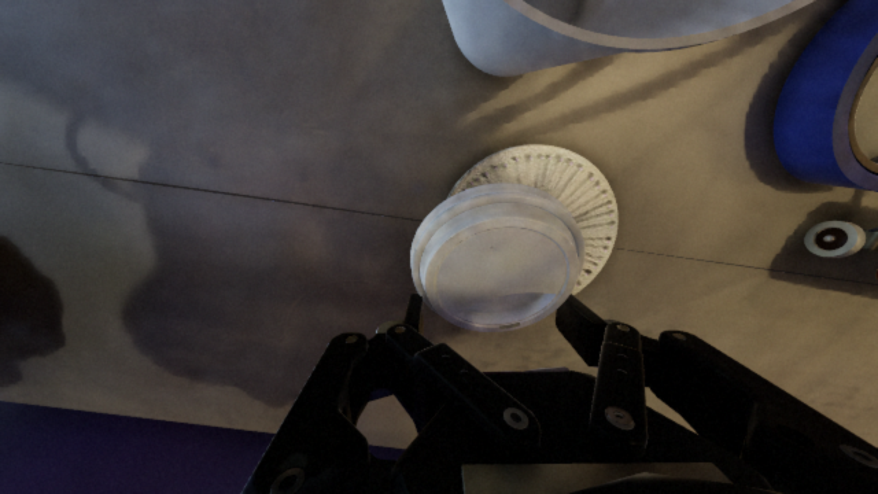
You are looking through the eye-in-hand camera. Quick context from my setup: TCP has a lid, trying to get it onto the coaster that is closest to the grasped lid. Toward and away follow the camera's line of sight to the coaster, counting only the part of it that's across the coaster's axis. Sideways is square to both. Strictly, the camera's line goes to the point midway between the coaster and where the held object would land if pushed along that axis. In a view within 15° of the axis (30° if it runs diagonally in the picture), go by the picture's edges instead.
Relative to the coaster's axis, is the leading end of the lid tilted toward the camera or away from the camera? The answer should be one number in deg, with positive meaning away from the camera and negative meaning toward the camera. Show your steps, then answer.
If it were straight, the lid would be seen about 27° from end-on
It's seen about 40° from end-on
Its rear end leans 40 - 27 = 13° away from the camera, so its leading end points toward the camera
Answer: -13
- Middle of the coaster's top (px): [526, 239]
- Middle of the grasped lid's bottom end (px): [493, 261]
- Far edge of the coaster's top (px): [559, 304]
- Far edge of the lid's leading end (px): [524, 310]
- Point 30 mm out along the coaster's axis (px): [542, 261]
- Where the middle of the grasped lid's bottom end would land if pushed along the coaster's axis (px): [489, 250]
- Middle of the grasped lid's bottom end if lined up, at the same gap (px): [533, 250]
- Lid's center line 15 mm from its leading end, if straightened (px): [498, 275]
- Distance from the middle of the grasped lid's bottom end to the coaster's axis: 22.2 mm
